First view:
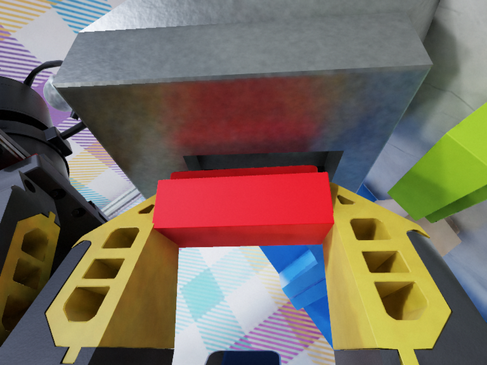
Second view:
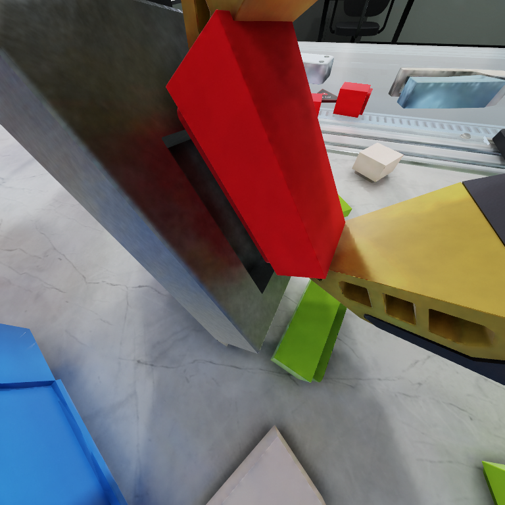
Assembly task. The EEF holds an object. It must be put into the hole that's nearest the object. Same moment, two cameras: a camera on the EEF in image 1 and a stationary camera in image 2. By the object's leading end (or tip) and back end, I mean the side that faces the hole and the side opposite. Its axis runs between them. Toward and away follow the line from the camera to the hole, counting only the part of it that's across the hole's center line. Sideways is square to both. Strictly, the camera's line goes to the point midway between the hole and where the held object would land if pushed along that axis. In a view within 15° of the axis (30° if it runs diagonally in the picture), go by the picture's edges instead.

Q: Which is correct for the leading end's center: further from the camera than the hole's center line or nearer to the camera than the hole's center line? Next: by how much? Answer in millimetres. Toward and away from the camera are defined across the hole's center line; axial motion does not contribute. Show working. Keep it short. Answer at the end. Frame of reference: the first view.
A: The first view: leading end at (244, 182), hole at (262, 174)
The second view: leading end at (250, 186), hole at (244, 211)
Let g be the gap along the axis, d the offset away from the first view's camera, and s the offset to the right in the first view
s ≈ -7.7 mm
In the first view it looks 3.1 mm out along the axis: 0.85 g + 0.53 d + 0.02 s = 3.1
In the second view it looks 4.5 mm out along the axis: 0.78 g - 0.59 d + 0.2 s = 4.5
Solving: g = 5.6 mm, d = -2.8 mm
So: 2.8 mm nearer

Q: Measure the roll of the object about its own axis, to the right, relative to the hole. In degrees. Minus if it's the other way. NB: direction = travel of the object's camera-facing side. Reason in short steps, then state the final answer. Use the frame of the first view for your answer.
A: Across its leading end, its midline runs from (178, 185) to (314, 179)
Matched to the hole, that would run from (177, 184) to (313, 180)
So it's rolled about 2° to the left
So: -2

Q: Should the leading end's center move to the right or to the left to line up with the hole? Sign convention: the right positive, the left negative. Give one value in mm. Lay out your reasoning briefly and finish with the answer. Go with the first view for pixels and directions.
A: Leading end at (244, 182), hole at (262, 174)
Gap along the axis ≈ 5.6 mm
Pushed straight in, it lands at (244, 171)
Its miss has a component of 17.3 px to the left
Scale that way ≈ 2.25 px/mm
Offset = 17.3 / 2.25 = 7.7 mm
So: 7.7

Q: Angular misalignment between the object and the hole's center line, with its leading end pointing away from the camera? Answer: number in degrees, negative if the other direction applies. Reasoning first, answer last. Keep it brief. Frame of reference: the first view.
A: If it were straight, the object would be seen about 59° from end-on
It's seen about 64° from end-on
Its back end leans 64 - 59 = 5° further from the camera, so its leading end points nearer to the camera
So: -5

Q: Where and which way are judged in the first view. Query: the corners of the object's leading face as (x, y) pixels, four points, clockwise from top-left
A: (168, 171), (318, 163), (310, 191), (187, 196)

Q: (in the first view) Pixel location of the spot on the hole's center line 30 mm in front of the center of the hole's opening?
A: (264, 239)

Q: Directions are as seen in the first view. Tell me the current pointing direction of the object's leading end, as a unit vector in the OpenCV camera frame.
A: [0.00, -0.90, 0.43]

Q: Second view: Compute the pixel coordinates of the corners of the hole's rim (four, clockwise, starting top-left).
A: (160, 137), (224, 116), (286, 247), (262, 294)

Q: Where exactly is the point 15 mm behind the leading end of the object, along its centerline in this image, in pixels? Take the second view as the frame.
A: (283, 174)

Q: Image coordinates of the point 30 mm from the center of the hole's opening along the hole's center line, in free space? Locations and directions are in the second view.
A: (318, 189)

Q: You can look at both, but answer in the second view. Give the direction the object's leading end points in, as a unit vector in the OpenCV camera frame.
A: [-0.74, 0.02, 0.68]

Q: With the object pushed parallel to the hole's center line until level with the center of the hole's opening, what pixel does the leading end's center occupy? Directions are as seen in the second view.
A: (239, 191)

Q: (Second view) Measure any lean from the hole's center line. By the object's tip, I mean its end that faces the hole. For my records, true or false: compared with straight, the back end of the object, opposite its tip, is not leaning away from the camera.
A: True

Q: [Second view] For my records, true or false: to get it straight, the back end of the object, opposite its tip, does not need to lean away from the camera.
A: False
